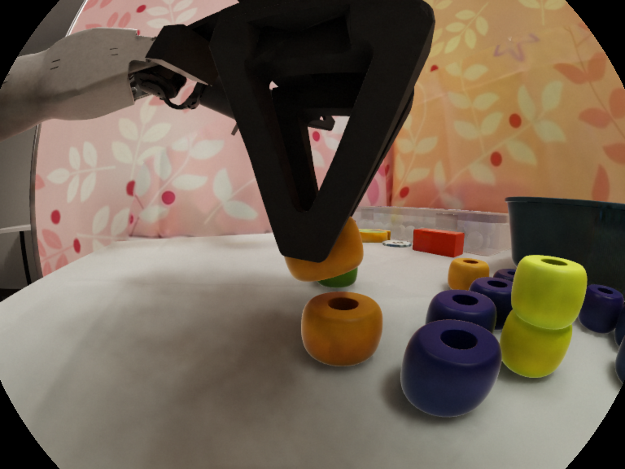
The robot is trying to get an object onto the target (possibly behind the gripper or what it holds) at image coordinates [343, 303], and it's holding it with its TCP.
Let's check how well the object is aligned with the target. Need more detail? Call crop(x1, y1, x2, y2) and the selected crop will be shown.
crop(280, 230, 430, 380)
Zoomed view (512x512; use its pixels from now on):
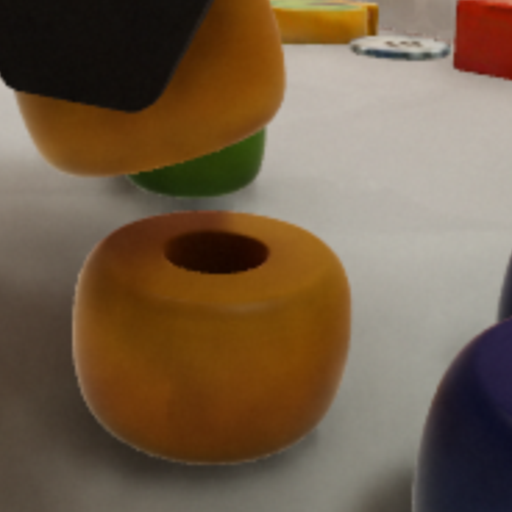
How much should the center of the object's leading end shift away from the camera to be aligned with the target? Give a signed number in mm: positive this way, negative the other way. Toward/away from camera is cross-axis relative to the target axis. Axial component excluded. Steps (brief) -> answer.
Bottom at [168, 143], target at [215, 250]
Gap along the axis ≈ 8.6 mm
Pushed straight on, it lands at [166, 217]
Its miss has a component of 31.6 px farther from the camera
Scale that way ≈ 3.62 px/mm
Offset = 31.6 / 3.62 = 8.7 mm
Final answer: -8.7
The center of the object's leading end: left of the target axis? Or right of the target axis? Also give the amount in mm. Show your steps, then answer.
Bottom at [168, 143], target at [215, 250]
Gap along the axis ≈ 8.6 mm
Pushed straight on, it lands at [166, 217]
Its miss has a component of 50.5 px left
Scale that way ≈ 9.54 px/mm
Offset = 50.5 / 9.54 = 5.3 mm
Final answer: left, 5.3 mm
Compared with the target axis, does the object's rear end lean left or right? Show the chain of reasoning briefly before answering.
Bottom at [168, 143]
10 mm back along its center line: [144, 53]
If it were straight, that would be at [169, 51]
The difference has a component of 26.0 px left
At about 9.48 px/mm, that's 26.0 / 9.48 = 2.7 mm
Its rear end leans asin(2.7 / 10) = 16° that way, so its bottom points right
Final answer: left
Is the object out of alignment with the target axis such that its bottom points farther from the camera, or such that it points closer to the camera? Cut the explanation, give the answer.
closer
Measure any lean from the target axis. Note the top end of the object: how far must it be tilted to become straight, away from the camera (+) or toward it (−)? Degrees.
-4°
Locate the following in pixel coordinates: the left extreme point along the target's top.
[89, 245]
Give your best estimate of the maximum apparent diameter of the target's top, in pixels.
252 px
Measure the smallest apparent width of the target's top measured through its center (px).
101 px
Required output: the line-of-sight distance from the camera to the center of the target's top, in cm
8.2 cm
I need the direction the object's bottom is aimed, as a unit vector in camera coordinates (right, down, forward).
[0.26, 0.97, 0.02]
